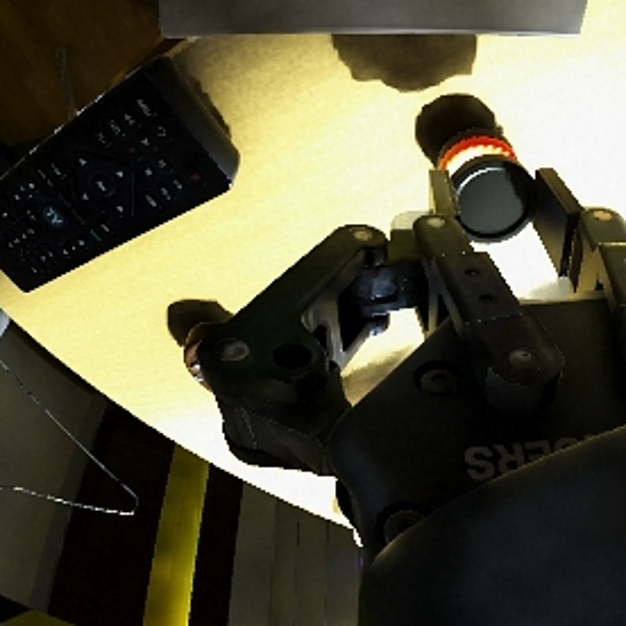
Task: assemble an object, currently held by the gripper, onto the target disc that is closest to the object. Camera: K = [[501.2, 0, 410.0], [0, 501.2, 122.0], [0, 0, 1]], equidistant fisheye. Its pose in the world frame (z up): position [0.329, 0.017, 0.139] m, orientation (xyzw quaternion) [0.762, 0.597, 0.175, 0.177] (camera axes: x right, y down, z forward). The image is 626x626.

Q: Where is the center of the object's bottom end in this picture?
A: (489, 195)
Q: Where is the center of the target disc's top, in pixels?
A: (480, 179)
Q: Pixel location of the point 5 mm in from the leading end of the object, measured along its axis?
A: (492, 202)
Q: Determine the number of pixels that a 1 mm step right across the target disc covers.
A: 2.6
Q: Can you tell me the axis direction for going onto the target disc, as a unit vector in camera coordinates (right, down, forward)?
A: [-0.06, -0.48, 0.88]
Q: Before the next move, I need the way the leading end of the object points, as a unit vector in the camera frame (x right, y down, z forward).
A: [-0.03, -0.30, 0.95]
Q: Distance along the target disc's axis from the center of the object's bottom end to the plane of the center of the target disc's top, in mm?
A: 18 mm
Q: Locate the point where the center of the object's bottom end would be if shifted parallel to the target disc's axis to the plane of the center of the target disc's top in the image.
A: (480, 166)
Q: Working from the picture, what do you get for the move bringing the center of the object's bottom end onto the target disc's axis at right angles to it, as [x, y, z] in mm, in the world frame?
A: [5.9, -0.8, 0.0]
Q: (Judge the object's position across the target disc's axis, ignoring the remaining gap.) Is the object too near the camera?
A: Yes
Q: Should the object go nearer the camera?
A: No
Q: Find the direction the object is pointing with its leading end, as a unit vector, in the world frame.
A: [0.19, -0.02, -0.98]
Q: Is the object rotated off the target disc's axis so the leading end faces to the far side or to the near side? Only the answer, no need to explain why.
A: far side
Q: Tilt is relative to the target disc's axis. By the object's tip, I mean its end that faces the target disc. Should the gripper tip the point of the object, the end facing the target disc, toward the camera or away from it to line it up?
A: Toward the camera
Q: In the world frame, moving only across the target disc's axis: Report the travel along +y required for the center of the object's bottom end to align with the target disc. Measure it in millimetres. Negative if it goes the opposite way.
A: -1
